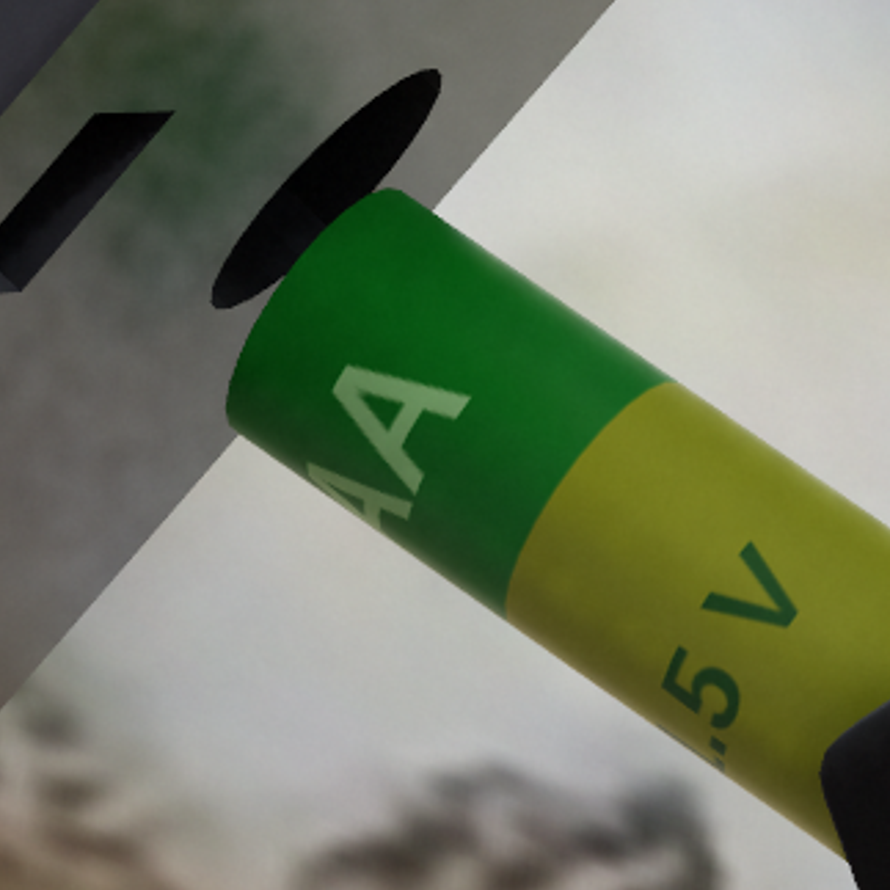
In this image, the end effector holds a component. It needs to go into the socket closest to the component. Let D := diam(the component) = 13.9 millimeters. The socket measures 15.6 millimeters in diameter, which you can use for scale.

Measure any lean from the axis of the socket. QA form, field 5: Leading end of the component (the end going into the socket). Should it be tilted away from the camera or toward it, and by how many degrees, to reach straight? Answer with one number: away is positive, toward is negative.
-7°

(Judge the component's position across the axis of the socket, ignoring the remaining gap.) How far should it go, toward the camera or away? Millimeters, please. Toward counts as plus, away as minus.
-2 mm

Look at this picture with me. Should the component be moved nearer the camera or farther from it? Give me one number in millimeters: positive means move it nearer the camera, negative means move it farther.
-2 mm

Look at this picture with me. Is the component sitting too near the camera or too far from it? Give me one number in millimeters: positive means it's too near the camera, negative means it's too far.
+2 mm

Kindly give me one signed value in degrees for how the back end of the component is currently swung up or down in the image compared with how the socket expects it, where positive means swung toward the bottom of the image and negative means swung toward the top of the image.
-8°

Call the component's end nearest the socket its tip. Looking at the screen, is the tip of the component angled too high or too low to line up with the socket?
Too low

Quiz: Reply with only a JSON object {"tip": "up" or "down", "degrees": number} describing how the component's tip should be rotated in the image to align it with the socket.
{"tip": "up", "degrees": 8}

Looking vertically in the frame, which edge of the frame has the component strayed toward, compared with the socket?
The bottom edge

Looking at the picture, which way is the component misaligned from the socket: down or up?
Down

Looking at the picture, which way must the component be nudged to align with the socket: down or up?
Up
